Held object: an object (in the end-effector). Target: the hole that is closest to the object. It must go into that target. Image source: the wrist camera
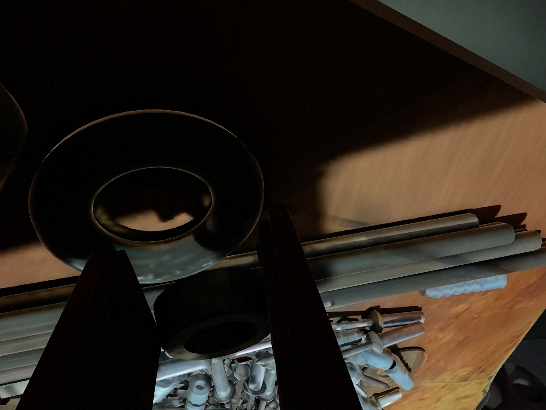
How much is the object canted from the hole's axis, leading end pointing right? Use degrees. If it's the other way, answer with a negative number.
-1
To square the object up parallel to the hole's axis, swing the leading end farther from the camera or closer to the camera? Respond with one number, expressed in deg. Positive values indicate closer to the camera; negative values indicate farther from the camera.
-8
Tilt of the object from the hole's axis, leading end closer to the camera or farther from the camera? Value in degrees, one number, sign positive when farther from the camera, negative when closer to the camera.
-8
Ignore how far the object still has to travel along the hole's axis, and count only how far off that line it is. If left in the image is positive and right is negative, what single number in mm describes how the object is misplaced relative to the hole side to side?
-8.8 mm
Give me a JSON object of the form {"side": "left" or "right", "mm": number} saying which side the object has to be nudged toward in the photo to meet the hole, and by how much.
{"side": "left", "mm": 8.8}
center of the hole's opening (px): [156, 222]
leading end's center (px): [213, 297]
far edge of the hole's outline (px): [166, 267]
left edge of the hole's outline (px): [78, 236]
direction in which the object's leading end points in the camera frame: [-0.26, -0.79, 0.55]
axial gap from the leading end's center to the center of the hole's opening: 22.7 mm
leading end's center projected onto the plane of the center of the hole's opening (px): [195, 215]
